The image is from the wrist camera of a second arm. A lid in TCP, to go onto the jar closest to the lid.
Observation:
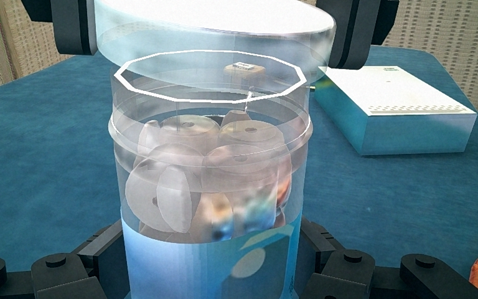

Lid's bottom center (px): (215, 47)
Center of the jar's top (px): (214, 69)
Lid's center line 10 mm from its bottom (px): (219, 5)
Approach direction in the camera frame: [-0.02, 0.89, 0.45]
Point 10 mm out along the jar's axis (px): (214, 30)
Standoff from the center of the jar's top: 6.6 mm
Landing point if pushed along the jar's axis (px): (215, 73)
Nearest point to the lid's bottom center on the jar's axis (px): (214, 44)
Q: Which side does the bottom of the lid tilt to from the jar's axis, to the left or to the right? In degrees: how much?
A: Left, 6°
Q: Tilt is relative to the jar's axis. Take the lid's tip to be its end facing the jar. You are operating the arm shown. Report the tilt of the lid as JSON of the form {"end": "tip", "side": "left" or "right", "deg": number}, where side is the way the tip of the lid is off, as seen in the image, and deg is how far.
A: {"end": "tip", "side": "left", "deg": 6}
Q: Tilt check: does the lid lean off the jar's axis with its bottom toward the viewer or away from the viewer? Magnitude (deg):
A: Away, 3°
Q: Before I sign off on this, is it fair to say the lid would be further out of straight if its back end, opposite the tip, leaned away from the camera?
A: No
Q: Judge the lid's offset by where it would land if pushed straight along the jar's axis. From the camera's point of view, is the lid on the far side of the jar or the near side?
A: The near side
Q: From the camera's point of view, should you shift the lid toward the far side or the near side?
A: The far side
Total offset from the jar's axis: 3.4 mm
